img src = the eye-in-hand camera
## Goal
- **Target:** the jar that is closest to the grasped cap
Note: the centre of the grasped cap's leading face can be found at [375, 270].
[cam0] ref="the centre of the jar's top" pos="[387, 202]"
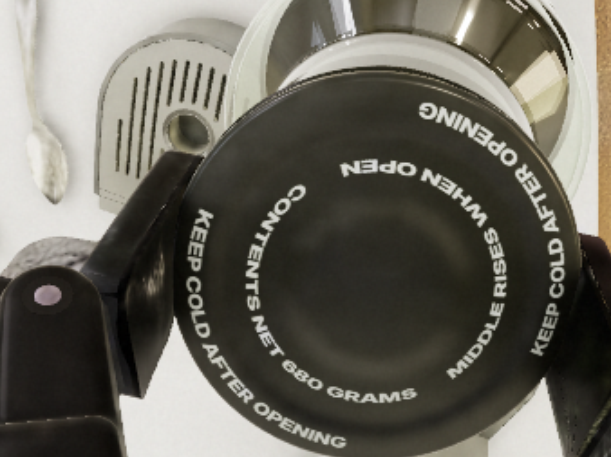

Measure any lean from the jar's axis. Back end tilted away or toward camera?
toward
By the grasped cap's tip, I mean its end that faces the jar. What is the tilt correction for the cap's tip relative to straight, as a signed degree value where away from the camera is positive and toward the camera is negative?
-19°
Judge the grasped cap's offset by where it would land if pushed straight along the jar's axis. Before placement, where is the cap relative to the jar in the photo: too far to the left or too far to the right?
It's too far to the right.
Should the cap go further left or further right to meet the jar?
left
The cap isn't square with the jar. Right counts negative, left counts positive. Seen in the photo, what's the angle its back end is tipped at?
-6°
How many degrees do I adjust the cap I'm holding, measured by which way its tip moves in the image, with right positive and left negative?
6°
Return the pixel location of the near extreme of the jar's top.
[422, 58]
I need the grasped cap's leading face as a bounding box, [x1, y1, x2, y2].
[178, 67, 568, 435]
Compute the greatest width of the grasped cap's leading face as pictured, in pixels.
390
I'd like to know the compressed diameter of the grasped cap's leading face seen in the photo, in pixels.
368
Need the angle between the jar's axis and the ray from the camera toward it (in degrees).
32
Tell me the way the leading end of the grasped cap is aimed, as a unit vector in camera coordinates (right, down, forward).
[-0.11, -0.29, 0.95]
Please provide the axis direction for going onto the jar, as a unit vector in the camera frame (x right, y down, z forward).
[0.07, -0.56, 0.82]
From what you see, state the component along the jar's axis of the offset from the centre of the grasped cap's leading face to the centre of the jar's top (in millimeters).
21
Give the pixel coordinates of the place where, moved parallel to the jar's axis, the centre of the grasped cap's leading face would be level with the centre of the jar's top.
[390, 204]
